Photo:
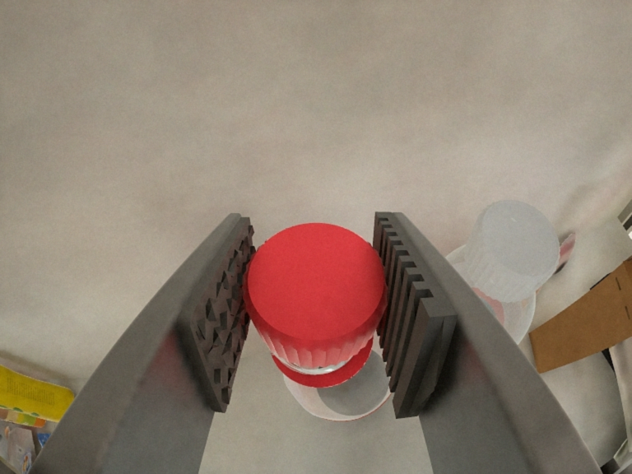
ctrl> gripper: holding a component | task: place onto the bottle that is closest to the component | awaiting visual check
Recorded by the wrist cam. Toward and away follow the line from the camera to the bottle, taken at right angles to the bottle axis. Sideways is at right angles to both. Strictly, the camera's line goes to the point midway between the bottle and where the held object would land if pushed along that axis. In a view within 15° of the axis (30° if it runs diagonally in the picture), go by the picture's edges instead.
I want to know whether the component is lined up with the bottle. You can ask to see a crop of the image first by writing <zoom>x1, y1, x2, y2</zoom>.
<zoom>250, 230, 430, 410</zoom>
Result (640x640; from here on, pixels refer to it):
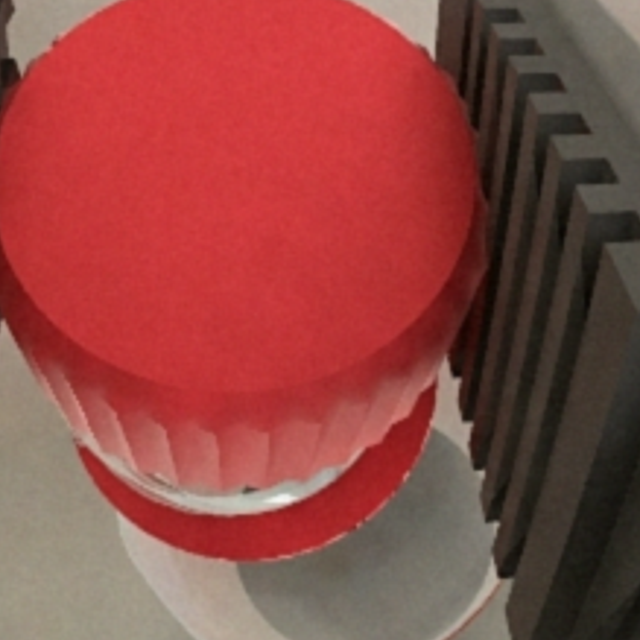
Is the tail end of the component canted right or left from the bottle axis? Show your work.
Lower end at [234, 281]
10 mm back along its center line: [233, 213]
If it were straight, that would be at [204, 226]
The difference has a component of 31.9 px right
At about 16.54 px/mm, that's 31.9 / 16.54 = 1.9 mm
Its tail end leans asin(1.9 / 10) = 11° that way, so its lower end points left
Answer: Right
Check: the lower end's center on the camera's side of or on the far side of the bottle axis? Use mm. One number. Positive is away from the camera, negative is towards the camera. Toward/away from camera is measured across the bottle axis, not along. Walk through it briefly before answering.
Lower end at [234, 281], bottle at [212, 324]
Gap along the axis ≈ 3.6 mm
Pushed straight on, it lands at [243, 297]
Its miss has a component of 6.7 px away from the camera
Scale that way ≈ 12.91 px/mm
Offset = 6.7 / 12.91 = 0.5 mm
Answer: 0.5
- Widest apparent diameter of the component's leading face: 437 px
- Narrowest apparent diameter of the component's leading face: 393 px
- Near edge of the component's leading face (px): [352, 465]
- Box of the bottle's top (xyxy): [47, 170, 386, 494]
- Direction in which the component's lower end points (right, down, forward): [0.01, 0.63, 0.78]
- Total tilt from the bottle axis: 11 degrees
